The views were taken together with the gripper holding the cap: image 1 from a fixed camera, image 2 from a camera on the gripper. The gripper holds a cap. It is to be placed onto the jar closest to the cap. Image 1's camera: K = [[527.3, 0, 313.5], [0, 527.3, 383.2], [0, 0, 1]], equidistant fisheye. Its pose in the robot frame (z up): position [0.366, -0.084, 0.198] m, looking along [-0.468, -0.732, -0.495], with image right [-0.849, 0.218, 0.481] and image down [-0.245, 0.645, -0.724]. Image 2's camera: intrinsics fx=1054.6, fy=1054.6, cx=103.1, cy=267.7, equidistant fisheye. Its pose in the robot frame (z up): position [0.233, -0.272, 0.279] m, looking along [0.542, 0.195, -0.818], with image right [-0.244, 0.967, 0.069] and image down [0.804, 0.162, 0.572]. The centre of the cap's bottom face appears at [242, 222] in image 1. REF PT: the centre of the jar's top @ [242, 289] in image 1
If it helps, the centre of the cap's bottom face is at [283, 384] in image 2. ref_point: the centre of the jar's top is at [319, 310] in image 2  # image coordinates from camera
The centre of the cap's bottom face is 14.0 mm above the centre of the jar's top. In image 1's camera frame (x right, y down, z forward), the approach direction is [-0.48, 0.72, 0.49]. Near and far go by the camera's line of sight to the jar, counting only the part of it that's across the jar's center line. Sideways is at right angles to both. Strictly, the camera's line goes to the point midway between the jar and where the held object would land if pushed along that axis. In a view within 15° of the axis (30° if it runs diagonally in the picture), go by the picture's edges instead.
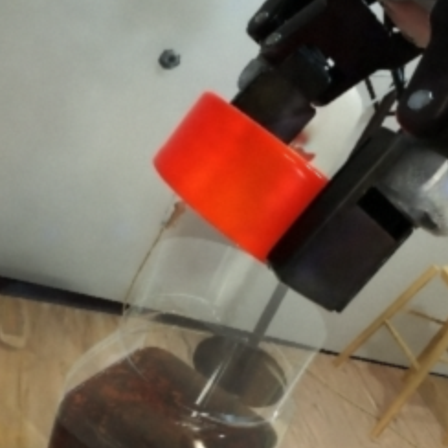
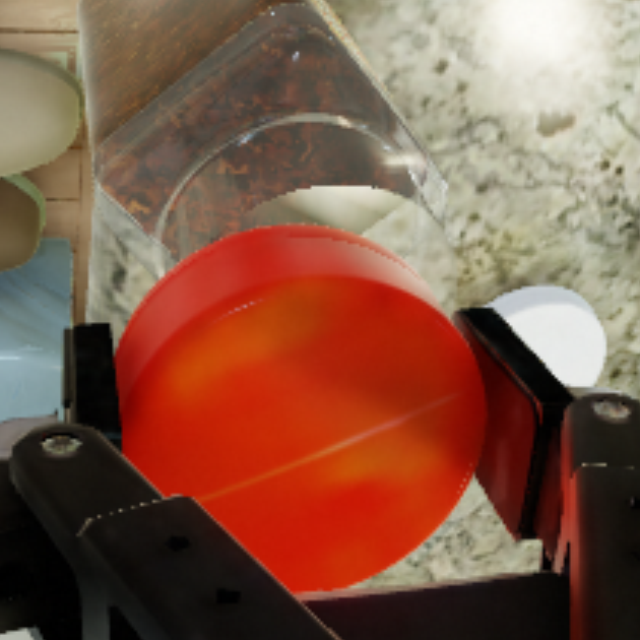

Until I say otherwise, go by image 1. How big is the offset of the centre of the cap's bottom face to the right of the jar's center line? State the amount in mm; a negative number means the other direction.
-8
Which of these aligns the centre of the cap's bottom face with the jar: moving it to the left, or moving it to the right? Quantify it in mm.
Right, 8 mm
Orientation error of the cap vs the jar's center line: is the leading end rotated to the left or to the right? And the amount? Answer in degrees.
Left, 10°
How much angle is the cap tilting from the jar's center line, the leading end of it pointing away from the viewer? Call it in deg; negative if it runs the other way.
-9
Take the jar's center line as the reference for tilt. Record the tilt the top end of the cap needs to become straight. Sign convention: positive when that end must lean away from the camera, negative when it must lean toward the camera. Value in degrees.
-9°
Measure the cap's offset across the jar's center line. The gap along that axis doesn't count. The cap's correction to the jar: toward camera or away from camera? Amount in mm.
Toward camera, 6 mm.
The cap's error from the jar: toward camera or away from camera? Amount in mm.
Away from camera, 6 mm.
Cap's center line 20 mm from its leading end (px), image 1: [291, 161]
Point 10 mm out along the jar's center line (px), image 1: [259, 257]
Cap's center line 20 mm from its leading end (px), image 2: [307, 448]
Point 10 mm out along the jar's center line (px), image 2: [333, 347]
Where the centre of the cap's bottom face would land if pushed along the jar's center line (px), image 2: [267, 330]
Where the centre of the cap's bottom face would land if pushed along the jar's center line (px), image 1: [219, 268]
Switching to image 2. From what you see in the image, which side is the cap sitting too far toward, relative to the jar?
The left
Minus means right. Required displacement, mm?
-10 mm
